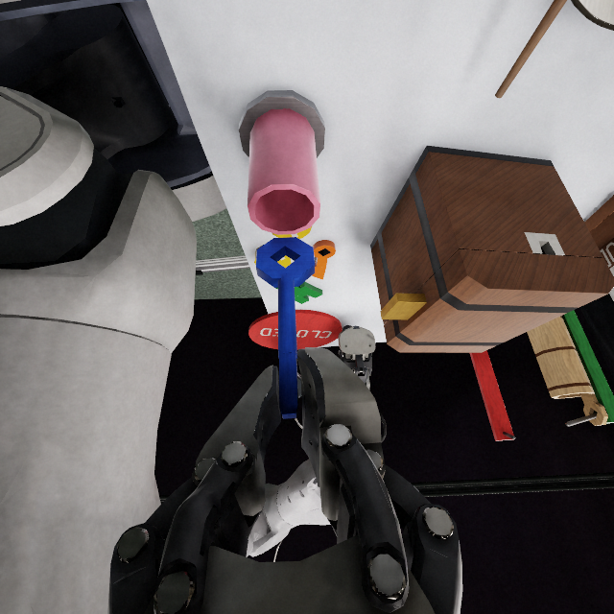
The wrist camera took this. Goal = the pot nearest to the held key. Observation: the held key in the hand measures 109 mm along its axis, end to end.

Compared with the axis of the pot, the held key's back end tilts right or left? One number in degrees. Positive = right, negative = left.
0
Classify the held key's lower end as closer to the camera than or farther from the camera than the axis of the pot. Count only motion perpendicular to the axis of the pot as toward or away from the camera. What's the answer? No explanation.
Farther
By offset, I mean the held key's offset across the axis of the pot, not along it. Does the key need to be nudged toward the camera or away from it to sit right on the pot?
Toward it
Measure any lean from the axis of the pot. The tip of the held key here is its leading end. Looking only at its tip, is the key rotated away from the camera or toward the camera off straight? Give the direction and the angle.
Away from the camera, 11°
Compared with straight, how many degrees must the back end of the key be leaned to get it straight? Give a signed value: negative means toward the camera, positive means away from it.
+11°
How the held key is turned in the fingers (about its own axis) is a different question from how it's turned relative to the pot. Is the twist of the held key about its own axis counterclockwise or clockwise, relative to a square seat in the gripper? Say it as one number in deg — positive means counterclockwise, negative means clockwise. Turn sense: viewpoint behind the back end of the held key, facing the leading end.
-1
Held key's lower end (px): (285, 242)
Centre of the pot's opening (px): (284, 212)
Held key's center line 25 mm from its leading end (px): (285, 271)
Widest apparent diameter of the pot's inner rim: 60 px
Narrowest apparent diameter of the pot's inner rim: 42 px
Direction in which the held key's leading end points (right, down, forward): [-0.06, -0.80, 0.60]
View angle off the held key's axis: 42°
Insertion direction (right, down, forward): [-0.05, -0.90, 0.43]
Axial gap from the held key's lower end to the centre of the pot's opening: 21 mm
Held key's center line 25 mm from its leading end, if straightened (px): (286, 276)
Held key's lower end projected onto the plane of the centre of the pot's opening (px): (284, 216)
